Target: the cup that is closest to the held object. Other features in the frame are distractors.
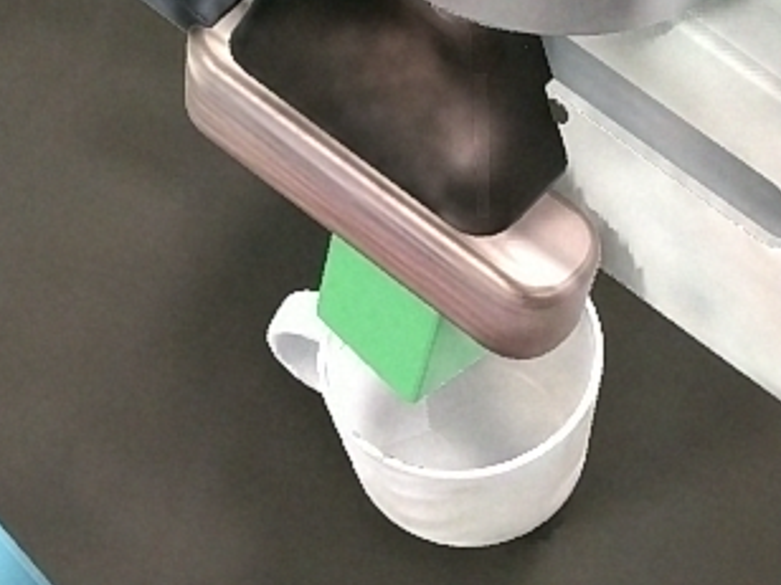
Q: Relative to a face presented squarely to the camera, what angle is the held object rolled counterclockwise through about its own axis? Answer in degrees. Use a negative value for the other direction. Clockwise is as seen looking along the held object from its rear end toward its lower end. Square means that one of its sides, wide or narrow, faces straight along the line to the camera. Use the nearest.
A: -34
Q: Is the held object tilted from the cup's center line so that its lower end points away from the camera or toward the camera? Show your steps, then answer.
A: Lower end at [412, 325]
10 mm back along its center line: [420, 298]
If it were straight, that would be at [409, 302]
The difference has a component of 4.0 px away from the camera
At about 4.06 px/mm, that's 4.0 / 4.06 = 1.0 mm
Its rear end leans asin(1.0 / 10) = 6° that way, so its lower end points toward the camera
So: Toward
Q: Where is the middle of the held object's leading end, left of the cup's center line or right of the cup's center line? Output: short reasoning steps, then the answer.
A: Lower end at [412, 325], cup at [459, 351]
Gap along the axis ≈ 13.6 mm
Pushed straight in, it lands at [417, 354]
Its miss has a component of 42.2 px left
Scale that way ≈ 4.51 px/mm
Offset = 42.2 / 4.51 = 9.4 mm
So: Left
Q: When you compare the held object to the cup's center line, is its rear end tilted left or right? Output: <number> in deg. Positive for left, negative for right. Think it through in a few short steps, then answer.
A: Lower end at [412, 325]
10 mm back along its center line: [420, 298]
If it were straight, that would be at [409, 302]
The difference has a component of 11.3 px right
At about 4.67 px/mm, that's 11.3 / 4.67 = 2.4 mm
Its rear end leans asin(2.4 / 10) = 14° that way, so its lower end points left
So: -14
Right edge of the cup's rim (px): [593, 333]
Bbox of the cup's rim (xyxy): [326, 237, 594, 471]
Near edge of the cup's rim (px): [475, 471]
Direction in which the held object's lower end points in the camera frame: [-0.12, 0.56, 0.82]
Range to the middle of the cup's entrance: 57.6 cm
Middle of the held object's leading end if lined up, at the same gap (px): [455, 321]
